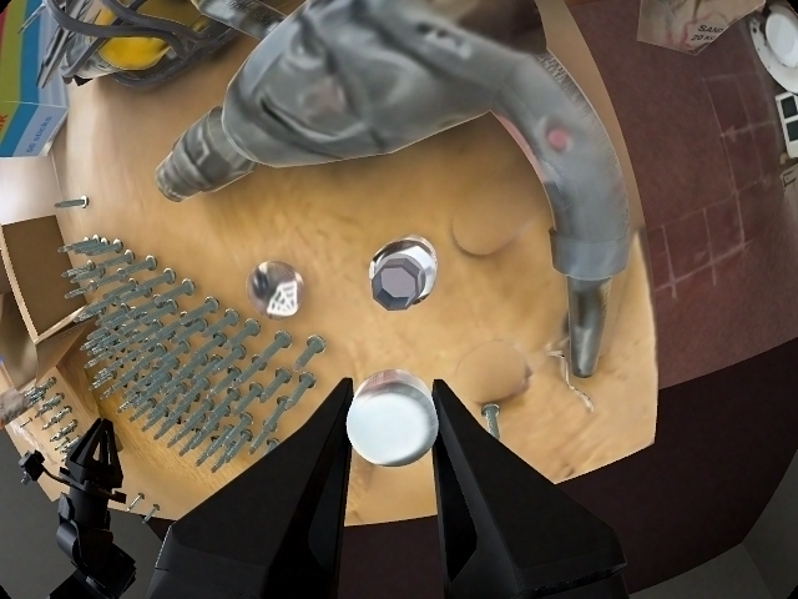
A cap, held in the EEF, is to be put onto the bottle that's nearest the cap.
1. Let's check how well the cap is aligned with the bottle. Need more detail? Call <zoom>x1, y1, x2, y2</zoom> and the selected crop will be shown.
<zoom>220, 150, 560, 490</zoom>
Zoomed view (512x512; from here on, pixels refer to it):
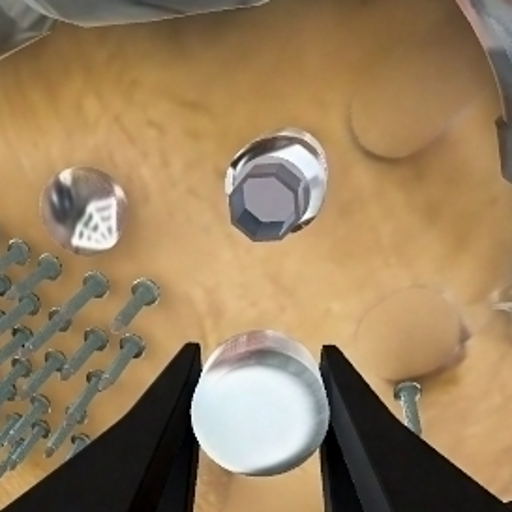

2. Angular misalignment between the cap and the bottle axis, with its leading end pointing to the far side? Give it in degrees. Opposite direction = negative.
20

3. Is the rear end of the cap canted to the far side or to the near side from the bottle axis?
near side

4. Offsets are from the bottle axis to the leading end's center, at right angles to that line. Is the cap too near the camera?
No

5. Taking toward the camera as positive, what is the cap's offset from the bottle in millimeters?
-26 mm
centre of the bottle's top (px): [264, 207]
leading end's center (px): [261, 388]
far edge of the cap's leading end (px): [242, 440]
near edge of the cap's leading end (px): [281, 332]
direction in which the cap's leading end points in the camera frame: [0.00, 0.03, 1.00]
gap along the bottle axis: 46 mm
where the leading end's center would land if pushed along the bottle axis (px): [283, 300]
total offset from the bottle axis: 30 mm
